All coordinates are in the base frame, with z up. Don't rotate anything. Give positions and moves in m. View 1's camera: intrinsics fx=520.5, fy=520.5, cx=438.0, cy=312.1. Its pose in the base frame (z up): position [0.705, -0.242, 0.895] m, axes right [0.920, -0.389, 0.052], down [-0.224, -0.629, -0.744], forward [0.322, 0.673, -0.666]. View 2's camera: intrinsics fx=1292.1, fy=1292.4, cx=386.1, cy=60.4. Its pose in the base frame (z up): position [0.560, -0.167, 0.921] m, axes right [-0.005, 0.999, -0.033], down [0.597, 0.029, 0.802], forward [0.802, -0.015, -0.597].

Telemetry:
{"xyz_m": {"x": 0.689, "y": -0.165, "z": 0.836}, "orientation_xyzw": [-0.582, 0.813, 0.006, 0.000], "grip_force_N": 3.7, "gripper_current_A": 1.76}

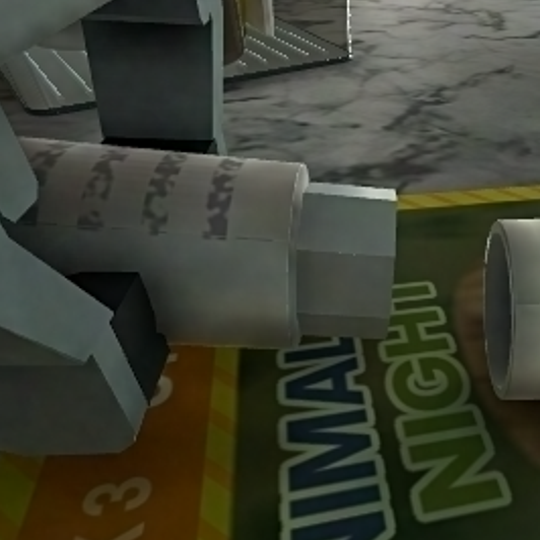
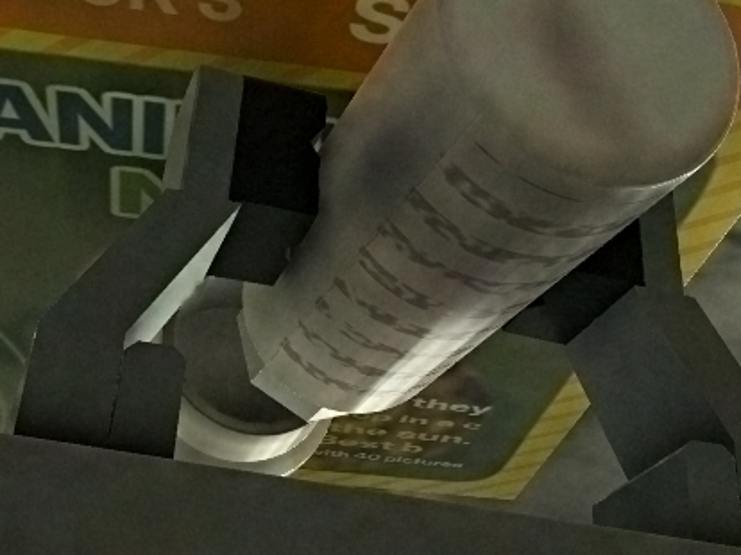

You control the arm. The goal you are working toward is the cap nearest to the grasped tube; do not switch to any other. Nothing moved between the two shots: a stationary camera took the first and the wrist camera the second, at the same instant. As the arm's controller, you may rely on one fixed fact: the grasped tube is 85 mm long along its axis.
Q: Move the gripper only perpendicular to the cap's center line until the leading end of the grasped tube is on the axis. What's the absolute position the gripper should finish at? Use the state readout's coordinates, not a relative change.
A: {"x": 0.688, "y": -0.170, "z": 0.830}
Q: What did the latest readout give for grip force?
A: 3.7 N
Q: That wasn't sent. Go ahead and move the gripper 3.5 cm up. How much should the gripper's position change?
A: {"x": 0.000, "y": 0.000, "z": 0.035}
